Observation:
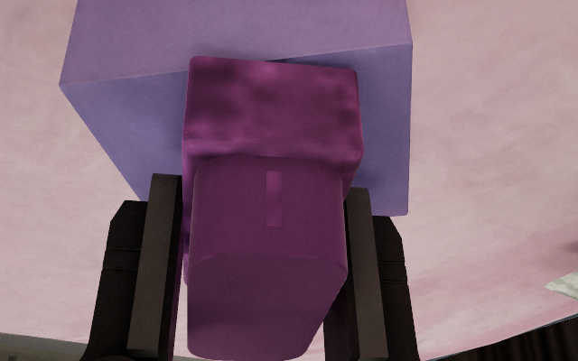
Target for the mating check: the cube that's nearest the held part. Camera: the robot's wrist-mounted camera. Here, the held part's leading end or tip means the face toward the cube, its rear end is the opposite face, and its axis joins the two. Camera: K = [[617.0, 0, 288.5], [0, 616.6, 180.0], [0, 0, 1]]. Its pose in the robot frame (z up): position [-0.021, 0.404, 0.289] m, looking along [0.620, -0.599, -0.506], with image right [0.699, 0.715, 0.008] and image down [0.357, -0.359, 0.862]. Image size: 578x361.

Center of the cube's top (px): [259, 162]
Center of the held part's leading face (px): [258, 158]
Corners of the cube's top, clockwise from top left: [47, 84], [414, 43], [409, 218], [164, 236]
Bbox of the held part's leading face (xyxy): [188, 54, 359, 226]
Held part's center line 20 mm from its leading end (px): [257, 238]
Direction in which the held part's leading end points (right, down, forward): [-0.01, -0.85, 0.53]
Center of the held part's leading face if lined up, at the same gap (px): [259, 173]
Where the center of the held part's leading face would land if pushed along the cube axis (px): [258, 147]
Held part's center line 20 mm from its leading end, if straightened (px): [257, 239]

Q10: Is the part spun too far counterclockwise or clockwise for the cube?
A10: Clockwise

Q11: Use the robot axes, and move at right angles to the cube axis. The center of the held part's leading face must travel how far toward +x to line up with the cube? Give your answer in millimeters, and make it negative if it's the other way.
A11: 4.6

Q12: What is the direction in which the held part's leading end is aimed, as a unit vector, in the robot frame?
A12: [0.02, -0.02, -1.00]

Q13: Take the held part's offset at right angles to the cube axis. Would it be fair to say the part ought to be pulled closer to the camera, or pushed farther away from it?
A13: pushed

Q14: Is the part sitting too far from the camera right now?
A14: No

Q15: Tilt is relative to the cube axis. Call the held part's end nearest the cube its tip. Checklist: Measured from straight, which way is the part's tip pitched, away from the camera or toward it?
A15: The tip is pitched 1.6° away from the camera.

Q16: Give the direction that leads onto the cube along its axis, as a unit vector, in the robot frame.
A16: [0.00, 0.00, -1.00]
